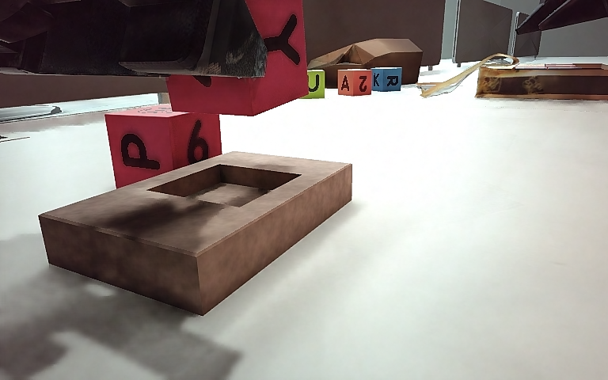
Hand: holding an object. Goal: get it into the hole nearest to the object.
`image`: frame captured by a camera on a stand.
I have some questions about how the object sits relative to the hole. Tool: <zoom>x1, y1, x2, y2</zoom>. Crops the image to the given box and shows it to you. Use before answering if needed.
<zoom>70, 0, 430, 360</zoom>
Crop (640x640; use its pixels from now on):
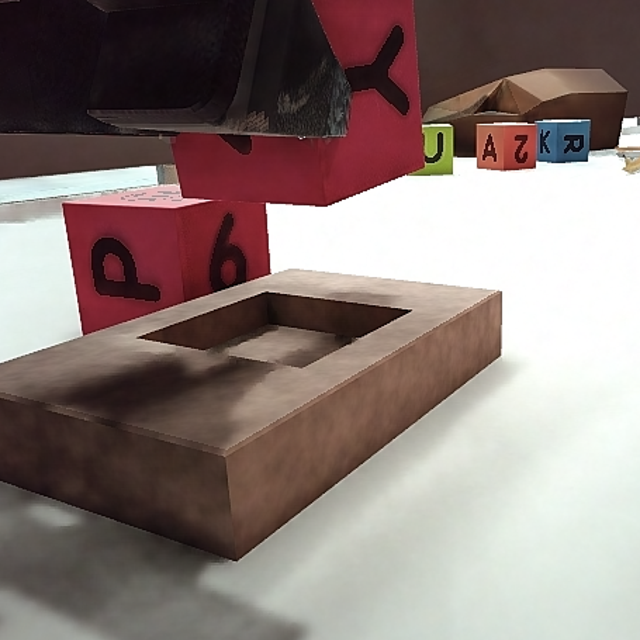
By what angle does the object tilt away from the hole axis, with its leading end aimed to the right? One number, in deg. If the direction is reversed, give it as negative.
4
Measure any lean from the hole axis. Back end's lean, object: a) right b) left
b
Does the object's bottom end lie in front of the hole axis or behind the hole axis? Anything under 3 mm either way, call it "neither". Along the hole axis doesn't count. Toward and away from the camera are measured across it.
Behind
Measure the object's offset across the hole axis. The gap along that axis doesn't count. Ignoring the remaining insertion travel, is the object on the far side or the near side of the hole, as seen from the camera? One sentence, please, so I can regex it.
It is on the far side.
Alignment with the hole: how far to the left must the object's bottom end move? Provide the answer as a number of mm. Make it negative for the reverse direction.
10.3
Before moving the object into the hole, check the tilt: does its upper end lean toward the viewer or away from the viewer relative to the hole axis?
Toward
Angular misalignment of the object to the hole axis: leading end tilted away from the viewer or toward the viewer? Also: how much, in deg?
Away, 4 deg
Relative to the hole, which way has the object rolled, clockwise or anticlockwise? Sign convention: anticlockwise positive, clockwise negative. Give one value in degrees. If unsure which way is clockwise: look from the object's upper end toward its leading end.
-2
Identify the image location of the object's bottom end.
(307, 182)
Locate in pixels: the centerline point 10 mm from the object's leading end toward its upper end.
(302, 147)
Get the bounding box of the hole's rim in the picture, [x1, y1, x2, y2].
[134, 291, 414, 368]
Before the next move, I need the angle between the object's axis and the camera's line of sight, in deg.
80 deg
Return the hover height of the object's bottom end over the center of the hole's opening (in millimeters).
37.4 mm
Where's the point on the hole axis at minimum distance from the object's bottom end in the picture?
(270, 190)
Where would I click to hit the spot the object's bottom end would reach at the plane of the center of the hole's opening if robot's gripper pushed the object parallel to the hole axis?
(315, 307)
